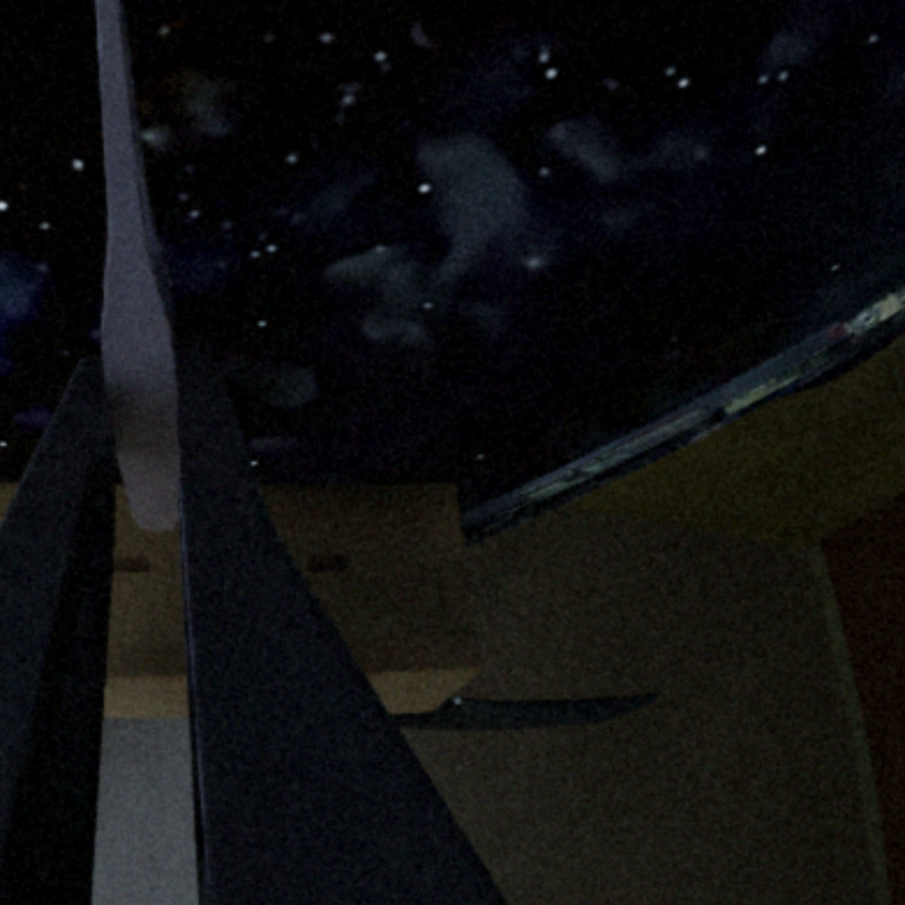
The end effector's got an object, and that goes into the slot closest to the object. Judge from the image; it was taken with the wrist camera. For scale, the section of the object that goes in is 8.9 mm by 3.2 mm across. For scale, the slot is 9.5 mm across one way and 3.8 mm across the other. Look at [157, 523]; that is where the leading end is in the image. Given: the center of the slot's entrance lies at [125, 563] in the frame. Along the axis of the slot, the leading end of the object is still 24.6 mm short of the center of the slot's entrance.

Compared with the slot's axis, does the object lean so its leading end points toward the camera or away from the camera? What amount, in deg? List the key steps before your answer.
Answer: If it were straight, the object would be seen about 24° from end-on
It's seen about 19° from end-on
Its tail end leans 24 - 19 = 5° toward the camera, so its leading end points away from the camera
Final answer: Away, 5 degrees

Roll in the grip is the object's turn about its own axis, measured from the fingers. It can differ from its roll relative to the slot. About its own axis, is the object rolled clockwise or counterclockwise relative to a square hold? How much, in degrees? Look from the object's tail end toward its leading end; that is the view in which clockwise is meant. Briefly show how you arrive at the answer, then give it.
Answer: Across its leading end, its midline runs from [139, 523] to [174, 523]
Square in the fingers, that would run from [139, 523] to [174, 523]
So it's rolled about 0°
Final answer: 0 degrees

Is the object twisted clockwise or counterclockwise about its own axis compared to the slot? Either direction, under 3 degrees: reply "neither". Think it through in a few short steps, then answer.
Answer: Across its leading end, its midline runs from [139, 523] to [174, 523]
Matched to the slot, that would run from [139, 523] to [174, 523]
So it's rolled about 0°
Final answer: neither

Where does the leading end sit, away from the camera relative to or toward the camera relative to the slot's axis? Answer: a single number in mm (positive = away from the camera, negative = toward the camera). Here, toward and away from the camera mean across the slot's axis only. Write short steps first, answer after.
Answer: Leading end at [157, 523], slot at [125, 563]
Gap along the axis ≈ 24.6 mm
Pushed straight in, it lands at [159, 574]
Its miss has a component of 13.8 px toward the camera
Scale that way ≈ 4.61 px/mm
Offset = 13.8 / 4.61 = 3.0 mm
Final answer: -3.0

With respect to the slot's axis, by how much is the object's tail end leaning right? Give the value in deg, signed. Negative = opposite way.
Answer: -1

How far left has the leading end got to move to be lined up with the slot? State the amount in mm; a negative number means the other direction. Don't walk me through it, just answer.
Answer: 6.5

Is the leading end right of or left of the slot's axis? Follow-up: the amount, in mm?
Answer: Right, 6.5 mm
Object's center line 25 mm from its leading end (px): [151, 470]
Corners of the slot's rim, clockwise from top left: [102, 554], [149, 555], [149, 572], [101, 571]
